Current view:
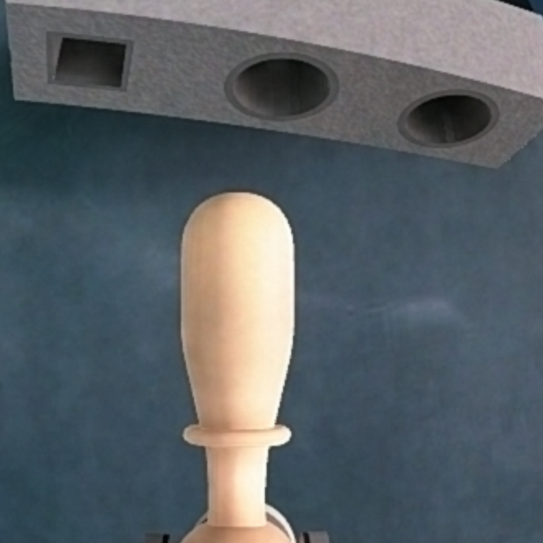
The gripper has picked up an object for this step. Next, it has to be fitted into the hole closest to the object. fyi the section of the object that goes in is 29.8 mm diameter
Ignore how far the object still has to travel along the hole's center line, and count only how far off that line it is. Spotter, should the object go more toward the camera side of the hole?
No
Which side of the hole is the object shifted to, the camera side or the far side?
The camera side, 7.0 mm.
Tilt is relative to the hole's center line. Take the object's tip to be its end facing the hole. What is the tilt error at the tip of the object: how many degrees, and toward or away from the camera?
12° toward the camera
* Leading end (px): (237, 195)
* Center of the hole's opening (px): (281, 89)
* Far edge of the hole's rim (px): (280, 116)
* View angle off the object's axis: 74°
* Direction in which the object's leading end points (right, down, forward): [0.00, -0.98, 0.17]
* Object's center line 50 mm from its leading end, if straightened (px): (235, 376)
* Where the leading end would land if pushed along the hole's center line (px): (238, 76)
